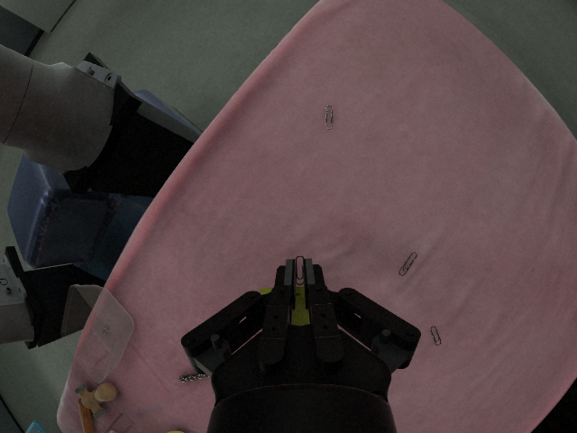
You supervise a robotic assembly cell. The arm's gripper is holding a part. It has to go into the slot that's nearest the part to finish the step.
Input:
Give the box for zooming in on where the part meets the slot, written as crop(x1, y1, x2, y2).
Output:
crop(260, 230, 360, 330)
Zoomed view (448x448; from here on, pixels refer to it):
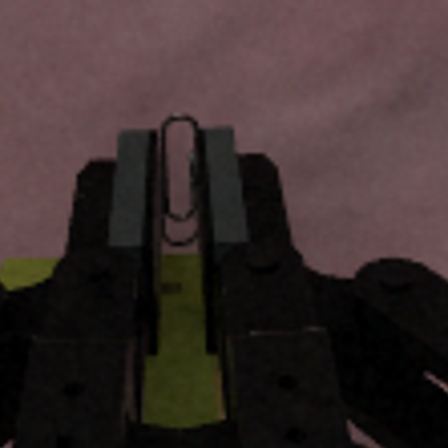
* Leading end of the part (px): [181, 245]
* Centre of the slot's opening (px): [156, 288]
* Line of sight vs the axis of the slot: 51 deg
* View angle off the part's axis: 53 deg
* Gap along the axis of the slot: 2.3 mm
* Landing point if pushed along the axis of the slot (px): [182, 255]
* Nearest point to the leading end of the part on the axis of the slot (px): [154, 278]
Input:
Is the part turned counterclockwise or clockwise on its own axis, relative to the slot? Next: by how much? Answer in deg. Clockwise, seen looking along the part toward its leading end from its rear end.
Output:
Hard to tell from this view: probably between 13 deg clockwise and 23 deg counterclockwise. A closer look or another angle would help.
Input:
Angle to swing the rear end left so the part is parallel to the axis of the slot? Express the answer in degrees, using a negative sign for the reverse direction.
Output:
5
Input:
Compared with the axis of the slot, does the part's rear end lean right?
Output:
Yes
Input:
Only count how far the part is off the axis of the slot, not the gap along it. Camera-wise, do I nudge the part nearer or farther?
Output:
nearer
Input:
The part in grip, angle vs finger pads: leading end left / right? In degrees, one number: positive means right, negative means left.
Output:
0
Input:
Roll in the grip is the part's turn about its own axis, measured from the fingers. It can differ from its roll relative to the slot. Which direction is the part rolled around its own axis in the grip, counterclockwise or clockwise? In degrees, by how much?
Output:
Unclear from this view: probably between 21 deg clockwise and 15 deg counterclockwise. A closer look or another angle would help.
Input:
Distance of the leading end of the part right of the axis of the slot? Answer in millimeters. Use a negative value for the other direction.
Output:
5.7
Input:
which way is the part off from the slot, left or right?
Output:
right
